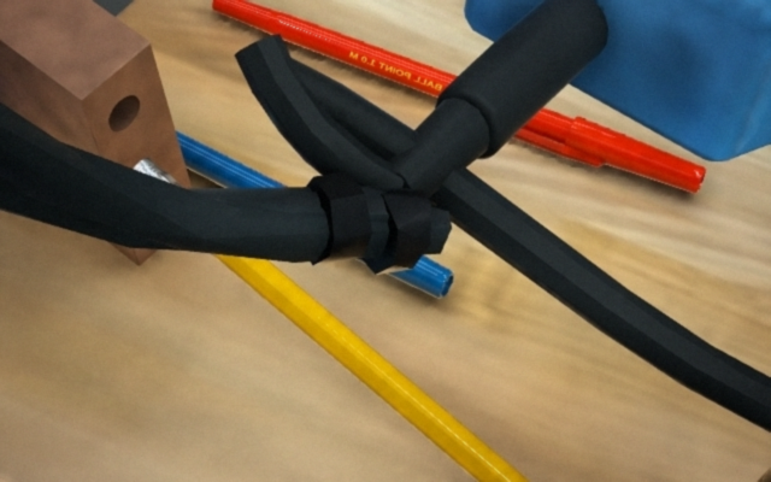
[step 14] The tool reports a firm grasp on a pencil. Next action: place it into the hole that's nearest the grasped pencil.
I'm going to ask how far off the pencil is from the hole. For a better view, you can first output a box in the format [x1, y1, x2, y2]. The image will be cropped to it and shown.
[20, 70, 180, 230]
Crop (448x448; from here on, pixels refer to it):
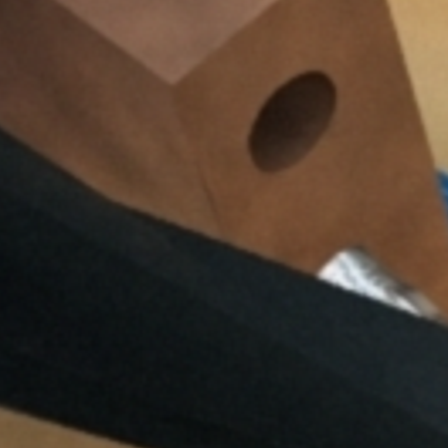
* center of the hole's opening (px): (292, 122)
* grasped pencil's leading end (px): (333, 283)
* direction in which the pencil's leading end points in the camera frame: [-0.75, -0.62, 0.24]

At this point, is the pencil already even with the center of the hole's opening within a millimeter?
no
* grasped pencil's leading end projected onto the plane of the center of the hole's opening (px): (235, 209)

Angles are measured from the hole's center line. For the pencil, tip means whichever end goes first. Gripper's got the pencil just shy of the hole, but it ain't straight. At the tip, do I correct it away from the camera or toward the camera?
Away

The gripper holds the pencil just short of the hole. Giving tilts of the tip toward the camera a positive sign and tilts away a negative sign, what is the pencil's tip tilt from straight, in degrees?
+11.5°
